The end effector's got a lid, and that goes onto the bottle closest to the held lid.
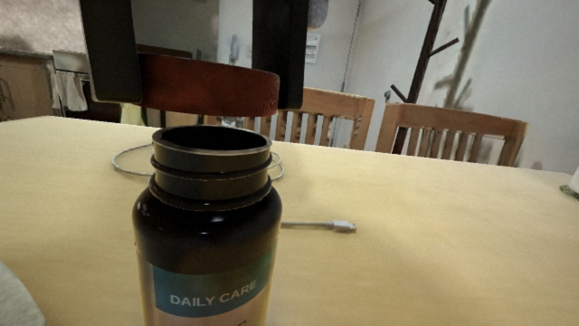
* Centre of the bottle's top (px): x=216, y=135
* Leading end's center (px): x=208, y=104
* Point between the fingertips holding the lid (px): x=211, y=109
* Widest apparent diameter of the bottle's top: 120 px
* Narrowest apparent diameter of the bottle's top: 28 px
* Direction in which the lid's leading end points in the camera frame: [-0.13, 0.94, 0.32]
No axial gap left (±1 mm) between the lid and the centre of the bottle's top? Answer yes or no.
No
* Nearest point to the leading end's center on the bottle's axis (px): x=217, y=105
